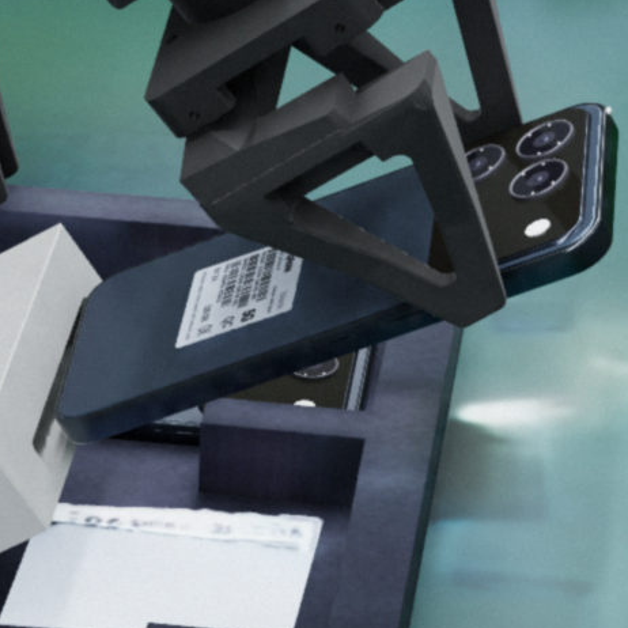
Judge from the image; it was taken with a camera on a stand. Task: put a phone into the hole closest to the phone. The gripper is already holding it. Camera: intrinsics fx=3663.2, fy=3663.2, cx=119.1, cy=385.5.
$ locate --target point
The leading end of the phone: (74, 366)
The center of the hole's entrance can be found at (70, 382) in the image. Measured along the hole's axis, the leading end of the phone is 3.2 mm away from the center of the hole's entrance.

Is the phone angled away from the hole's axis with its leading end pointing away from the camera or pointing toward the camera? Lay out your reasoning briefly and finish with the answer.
If it were straight, the phone would be seen about 65° from end-on
It's seen about 69° from end-on
Its back end leans 69 - 65 = 4° away from the camera, so its leading end points toward the camera
Final answer: toward
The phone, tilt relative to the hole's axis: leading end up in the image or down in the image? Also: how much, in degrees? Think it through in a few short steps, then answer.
Leading end at (74, 366)
50 mm back along its center line: (234, 307)
If it were straight, that would be at (223, 292)
The difference has a component of 17.5 px down in the image
At about 3.67 px/mm, that's 17.5 / 3.67 = 4.8 mm
Its back end leans asin(4.8 / 50) = 6° that way, so its leading end points up in the image
Final answer: 6° up
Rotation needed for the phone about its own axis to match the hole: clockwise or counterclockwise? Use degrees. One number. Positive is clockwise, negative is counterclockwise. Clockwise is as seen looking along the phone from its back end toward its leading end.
2
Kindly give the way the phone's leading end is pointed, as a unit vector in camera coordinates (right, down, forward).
[-0.88, 0.32, 0.35]
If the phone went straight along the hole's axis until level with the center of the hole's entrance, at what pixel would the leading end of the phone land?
(65, 371)
